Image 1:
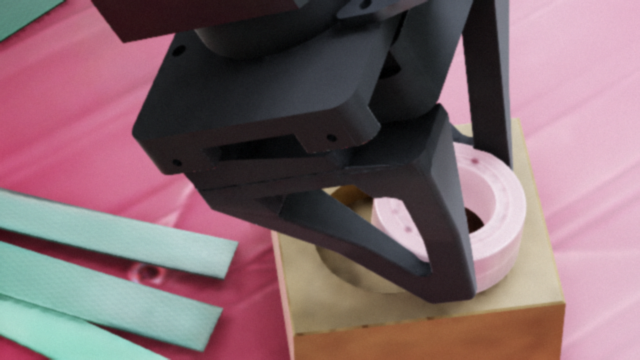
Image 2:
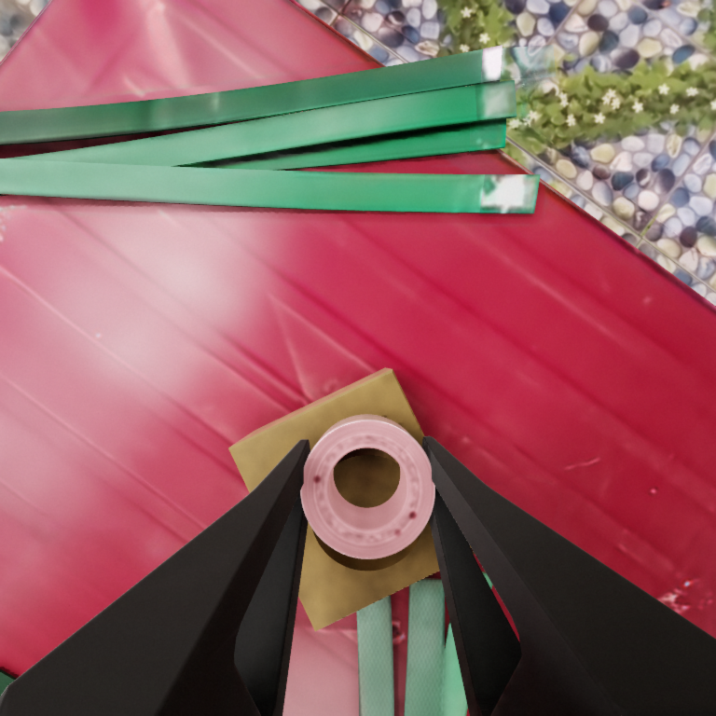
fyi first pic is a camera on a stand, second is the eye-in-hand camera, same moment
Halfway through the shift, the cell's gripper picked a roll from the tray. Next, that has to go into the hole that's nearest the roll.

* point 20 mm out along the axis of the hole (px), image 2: (370, 546)
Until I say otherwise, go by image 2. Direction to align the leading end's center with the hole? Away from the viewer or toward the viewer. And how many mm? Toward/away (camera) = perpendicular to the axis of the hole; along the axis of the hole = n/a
16 mm away
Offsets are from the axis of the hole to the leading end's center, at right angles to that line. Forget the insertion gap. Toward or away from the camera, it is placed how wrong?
Too much toward the camera
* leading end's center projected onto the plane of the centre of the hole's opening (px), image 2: (366, 469)
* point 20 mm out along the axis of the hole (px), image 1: (389, 186)
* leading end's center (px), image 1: (444, 237)
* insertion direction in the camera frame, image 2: [-0.01, 0.01, 1.00]
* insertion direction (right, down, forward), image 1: [0.02, 0.63, 0.77]
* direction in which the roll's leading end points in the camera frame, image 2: [0.01, 0.08, 1.00]
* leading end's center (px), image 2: (366, 472)
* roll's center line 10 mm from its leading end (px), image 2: (367, 481)
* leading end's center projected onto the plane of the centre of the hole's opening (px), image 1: (444, 243)
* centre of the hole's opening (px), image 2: (367, 512)
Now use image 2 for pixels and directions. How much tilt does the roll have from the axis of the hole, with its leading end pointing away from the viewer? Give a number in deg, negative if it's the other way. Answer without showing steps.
+4
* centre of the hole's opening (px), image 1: (389, 231)
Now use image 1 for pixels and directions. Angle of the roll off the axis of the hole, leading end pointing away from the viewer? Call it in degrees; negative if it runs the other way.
0
